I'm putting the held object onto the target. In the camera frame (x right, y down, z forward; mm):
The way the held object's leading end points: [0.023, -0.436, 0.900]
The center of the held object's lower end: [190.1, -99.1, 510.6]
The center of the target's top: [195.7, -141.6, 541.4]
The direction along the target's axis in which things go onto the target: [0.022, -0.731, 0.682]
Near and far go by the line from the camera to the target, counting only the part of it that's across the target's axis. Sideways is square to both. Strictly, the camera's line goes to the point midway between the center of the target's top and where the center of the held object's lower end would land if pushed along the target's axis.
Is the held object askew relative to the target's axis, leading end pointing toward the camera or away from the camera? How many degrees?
Away, 18 degrees

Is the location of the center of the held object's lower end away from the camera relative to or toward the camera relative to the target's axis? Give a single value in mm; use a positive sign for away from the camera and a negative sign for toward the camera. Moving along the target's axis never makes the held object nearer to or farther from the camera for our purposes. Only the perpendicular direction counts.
3.3

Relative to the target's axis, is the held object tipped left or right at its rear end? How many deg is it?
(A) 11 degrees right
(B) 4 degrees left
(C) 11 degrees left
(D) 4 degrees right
A

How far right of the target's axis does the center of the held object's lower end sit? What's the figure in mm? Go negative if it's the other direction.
-7.3
